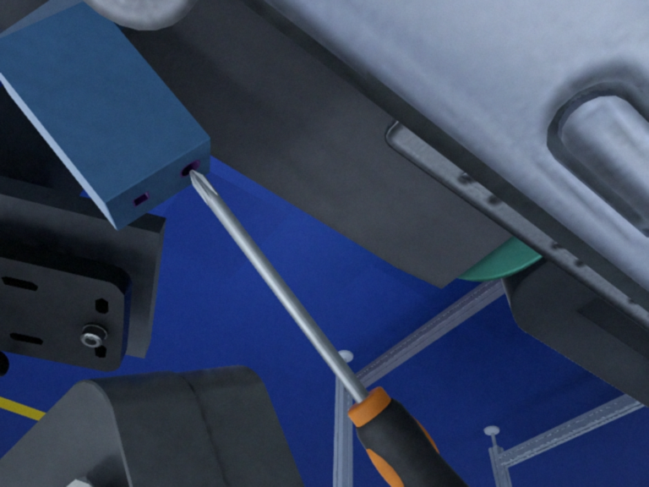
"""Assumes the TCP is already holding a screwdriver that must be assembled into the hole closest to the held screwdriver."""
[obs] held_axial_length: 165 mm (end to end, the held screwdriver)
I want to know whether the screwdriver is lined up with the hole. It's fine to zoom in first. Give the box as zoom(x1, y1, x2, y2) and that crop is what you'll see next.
zoom(150, 130, 270, 250)
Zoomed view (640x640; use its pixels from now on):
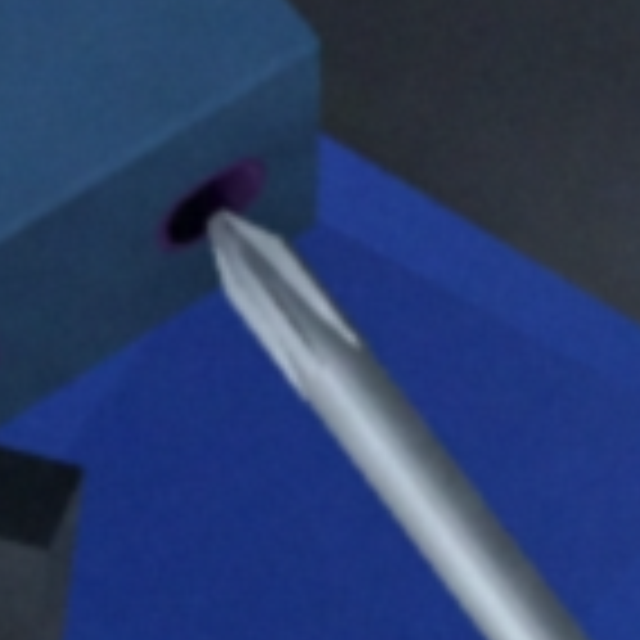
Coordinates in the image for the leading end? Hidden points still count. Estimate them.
(220, 217)
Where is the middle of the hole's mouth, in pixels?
(211, 205)
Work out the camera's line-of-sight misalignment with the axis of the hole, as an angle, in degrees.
68°
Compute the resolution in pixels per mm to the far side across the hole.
7.1
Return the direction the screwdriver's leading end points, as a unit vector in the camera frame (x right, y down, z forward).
[-0.61, -0.78, 0.15]
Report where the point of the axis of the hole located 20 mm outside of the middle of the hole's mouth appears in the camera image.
(441, 484)
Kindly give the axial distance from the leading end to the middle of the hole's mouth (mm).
1.0 mm
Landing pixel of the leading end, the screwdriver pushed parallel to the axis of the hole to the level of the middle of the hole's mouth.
(208, 202)
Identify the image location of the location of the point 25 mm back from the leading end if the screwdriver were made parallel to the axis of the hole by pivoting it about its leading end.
(510, 568)
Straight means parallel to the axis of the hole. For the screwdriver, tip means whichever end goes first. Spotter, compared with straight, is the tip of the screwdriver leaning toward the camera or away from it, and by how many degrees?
Away from the camera, 2°
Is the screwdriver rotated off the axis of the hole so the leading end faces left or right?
right
